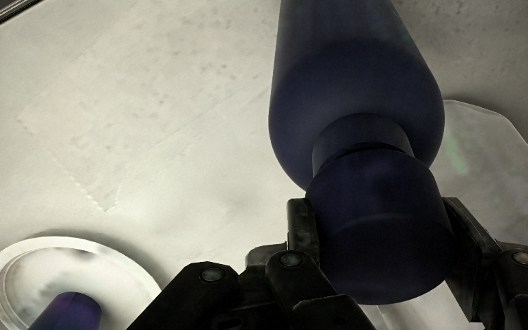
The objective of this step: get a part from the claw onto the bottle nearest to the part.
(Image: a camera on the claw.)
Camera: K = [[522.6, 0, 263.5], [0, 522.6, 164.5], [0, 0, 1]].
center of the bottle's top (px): (367, 188)
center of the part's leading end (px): (369, 197)
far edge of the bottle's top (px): (375, 229)
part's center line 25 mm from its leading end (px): (381, 258)
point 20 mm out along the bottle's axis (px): (374, 224)
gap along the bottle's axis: 8.4 mm
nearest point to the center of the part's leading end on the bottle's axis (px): (370, 202)
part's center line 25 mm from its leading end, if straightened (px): (379, 248)
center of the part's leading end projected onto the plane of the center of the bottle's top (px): (366, 182)

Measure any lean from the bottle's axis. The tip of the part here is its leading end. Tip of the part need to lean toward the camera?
No

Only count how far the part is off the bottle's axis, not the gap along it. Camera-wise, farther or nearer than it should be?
Nearer

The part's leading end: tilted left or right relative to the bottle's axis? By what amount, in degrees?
left, 0.2 degrees
